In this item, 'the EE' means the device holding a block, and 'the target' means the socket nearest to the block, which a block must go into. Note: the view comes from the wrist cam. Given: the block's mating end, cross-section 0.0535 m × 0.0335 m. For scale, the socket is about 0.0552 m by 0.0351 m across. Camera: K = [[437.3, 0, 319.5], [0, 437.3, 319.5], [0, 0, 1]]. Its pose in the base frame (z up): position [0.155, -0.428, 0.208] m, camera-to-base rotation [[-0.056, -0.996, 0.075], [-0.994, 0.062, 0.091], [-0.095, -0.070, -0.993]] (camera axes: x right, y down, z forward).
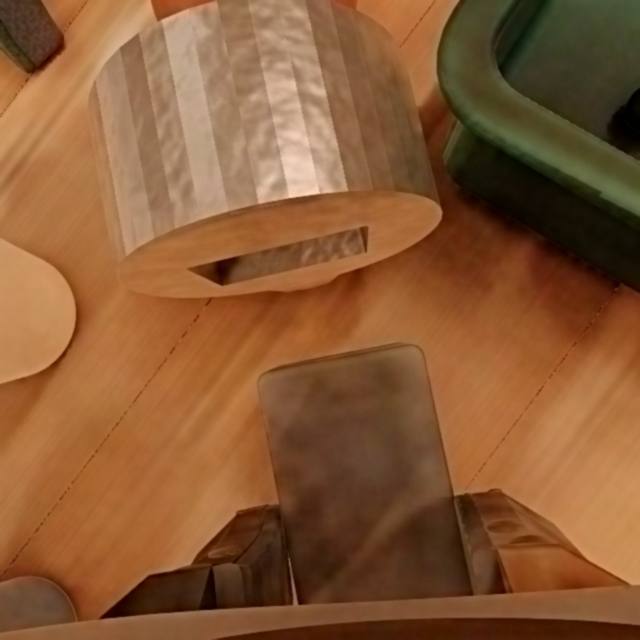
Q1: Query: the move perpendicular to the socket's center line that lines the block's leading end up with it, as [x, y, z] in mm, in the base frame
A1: [-1.5, 9.6, 11.8]
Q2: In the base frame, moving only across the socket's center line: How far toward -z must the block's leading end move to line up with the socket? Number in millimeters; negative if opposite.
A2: -11.8
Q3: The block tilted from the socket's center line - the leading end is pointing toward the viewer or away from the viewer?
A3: toward
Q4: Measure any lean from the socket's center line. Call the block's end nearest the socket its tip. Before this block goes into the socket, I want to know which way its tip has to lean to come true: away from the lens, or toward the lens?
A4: Away from the lens
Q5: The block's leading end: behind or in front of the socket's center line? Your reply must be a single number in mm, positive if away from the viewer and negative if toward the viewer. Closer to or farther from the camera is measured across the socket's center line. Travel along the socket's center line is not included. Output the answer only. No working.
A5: 10.9
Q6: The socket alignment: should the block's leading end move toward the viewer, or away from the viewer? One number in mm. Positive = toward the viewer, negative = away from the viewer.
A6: 10.9
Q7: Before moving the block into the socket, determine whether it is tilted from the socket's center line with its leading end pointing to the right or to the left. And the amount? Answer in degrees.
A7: right, 0.9°
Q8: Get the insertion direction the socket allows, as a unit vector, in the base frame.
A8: [0.99, 0.15, 0.00]
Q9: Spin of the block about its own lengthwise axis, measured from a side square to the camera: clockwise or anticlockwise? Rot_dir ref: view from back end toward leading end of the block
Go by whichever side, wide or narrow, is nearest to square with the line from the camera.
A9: anticlockwise
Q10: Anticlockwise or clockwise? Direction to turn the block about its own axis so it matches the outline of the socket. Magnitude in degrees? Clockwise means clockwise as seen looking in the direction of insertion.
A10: anticlockwise, 1.1°
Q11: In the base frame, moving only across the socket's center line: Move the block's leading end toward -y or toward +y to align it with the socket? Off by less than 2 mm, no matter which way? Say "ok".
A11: +y
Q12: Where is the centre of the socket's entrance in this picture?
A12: (285, 259)
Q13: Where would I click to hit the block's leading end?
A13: (338, 355)
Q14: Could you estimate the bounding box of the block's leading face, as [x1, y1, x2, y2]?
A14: [256, 340, 419, 373]
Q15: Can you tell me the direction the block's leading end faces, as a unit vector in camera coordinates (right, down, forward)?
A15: [-0.19, -0.98, 0.04]
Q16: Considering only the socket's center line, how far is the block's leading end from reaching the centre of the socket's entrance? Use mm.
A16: 34.3 mm
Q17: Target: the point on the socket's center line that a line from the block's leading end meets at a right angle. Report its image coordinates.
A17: (306, 362)
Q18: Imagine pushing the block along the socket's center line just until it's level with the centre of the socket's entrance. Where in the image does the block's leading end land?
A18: (317, 260)
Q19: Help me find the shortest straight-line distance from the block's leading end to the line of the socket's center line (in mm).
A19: 15.3 mm
